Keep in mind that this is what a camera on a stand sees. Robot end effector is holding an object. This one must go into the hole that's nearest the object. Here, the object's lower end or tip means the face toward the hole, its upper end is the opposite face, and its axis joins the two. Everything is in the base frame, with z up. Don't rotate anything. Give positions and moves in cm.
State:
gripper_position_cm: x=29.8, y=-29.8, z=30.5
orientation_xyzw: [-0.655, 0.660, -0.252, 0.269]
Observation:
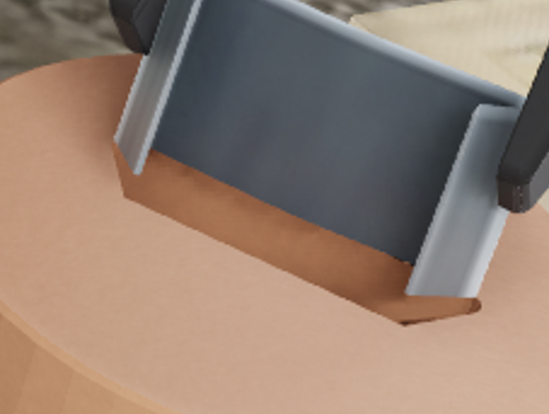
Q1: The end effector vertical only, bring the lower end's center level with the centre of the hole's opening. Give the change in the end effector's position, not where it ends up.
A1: x=0.0, y=0.0, z=-0.3
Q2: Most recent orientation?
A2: [-0.655, 0.660, -0.252, 0.269]
